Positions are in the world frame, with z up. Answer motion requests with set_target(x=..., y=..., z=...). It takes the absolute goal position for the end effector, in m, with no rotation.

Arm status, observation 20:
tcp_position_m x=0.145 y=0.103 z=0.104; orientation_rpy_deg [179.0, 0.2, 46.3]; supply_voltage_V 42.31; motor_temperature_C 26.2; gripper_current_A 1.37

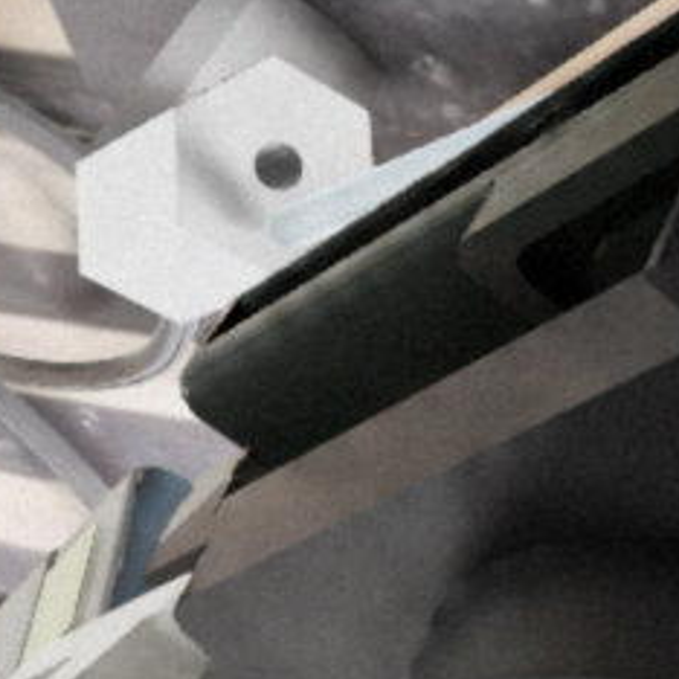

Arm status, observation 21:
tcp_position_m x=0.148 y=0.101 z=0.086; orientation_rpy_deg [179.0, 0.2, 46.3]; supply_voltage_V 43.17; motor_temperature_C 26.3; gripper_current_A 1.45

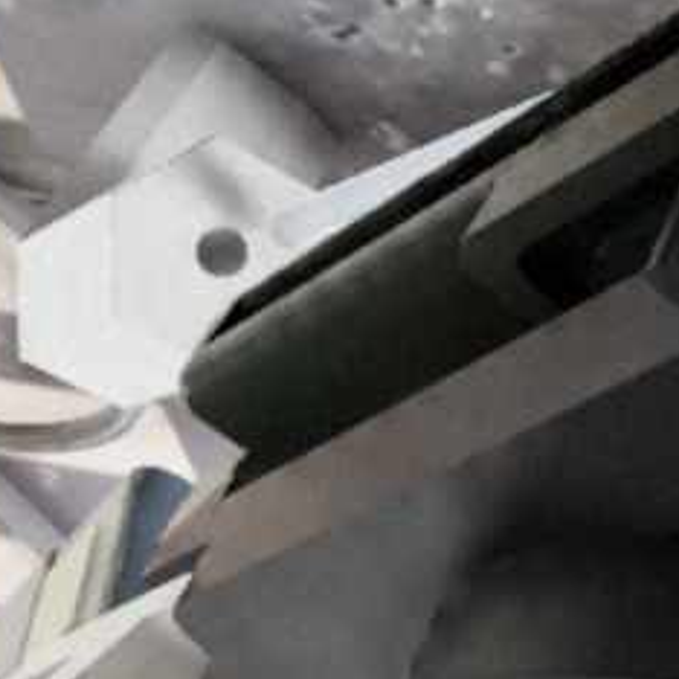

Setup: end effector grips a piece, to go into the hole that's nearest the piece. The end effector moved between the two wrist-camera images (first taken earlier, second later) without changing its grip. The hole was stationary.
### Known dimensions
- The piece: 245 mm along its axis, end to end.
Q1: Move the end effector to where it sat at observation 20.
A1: set_target(x=0.145, y=0.103, z=0.104)
